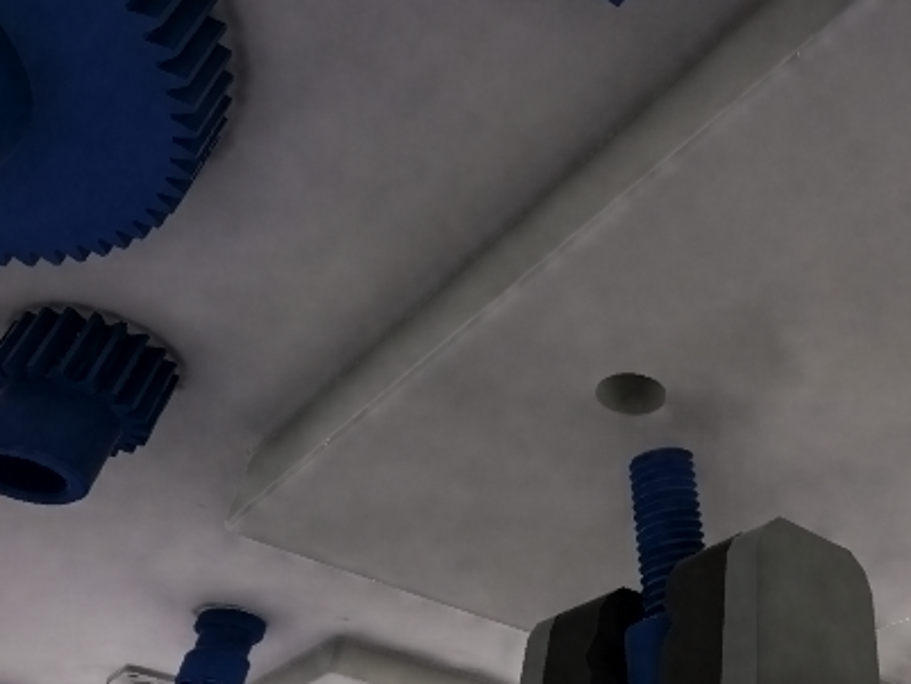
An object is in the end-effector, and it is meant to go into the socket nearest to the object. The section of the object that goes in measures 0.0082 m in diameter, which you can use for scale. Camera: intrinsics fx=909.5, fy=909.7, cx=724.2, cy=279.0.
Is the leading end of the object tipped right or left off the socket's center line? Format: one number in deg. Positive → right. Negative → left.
-10
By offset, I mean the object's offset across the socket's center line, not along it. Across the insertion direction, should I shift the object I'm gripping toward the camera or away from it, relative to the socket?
I should shift it toward the camera.
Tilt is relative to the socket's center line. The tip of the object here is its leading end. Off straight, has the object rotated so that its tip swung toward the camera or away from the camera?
Toward the camera
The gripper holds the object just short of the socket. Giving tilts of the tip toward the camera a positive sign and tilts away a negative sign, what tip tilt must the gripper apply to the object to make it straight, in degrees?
-10°
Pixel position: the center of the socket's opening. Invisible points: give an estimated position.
(631, 395)
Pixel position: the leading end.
(660, 458)
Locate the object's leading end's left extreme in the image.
(627, 462)
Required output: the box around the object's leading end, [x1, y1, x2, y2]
[628, 445, 692, 470]
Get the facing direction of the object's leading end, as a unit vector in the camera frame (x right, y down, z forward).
[-0.15, -0.84, 0.52]
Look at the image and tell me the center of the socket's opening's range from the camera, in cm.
11.8 cm
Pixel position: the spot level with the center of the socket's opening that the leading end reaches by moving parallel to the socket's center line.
(664, 414)
